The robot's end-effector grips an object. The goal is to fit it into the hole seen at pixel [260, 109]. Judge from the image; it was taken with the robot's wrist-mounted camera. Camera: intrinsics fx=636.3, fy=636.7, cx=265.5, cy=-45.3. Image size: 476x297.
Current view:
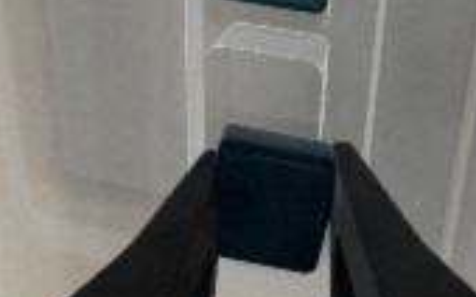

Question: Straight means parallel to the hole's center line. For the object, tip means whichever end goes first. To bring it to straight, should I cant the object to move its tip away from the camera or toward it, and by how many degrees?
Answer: Tip toward the camera, 17°
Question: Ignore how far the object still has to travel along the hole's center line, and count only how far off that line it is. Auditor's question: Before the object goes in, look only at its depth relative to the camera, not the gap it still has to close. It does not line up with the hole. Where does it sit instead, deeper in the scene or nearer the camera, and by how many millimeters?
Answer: Deeper in the scene, 8.1 mm
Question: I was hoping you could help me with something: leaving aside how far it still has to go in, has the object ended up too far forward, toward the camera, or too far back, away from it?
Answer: back
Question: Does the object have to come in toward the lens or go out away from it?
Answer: in
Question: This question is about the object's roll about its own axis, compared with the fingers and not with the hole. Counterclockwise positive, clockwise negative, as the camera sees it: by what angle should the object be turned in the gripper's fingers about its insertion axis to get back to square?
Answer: 10°
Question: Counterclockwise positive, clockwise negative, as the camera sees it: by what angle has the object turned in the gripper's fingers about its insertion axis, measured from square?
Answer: -10°
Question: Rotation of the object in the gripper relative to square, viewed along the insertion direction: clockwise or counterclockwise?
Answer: Clockwise
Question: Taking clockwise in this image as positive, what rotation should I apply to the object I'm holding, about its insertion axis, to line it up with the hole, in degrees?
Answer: -8°
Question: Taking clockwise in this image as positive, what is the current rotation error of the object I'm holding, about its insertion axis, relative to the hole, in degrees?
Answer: +8°
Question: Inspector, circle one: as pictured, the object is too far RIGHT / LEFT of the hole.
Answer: Right
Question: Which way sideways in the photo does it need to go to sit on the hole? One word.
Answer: left
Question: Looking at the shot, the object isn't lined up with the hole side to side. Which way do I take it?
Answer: Left
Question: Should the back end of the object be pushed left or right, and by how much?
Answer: Left, 9°
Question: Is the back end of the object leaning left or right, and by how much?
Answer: Right, 9°
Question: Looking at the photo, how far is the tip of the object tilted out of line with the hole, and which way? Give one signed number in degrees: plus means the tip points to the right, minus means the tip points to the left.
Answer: -9°
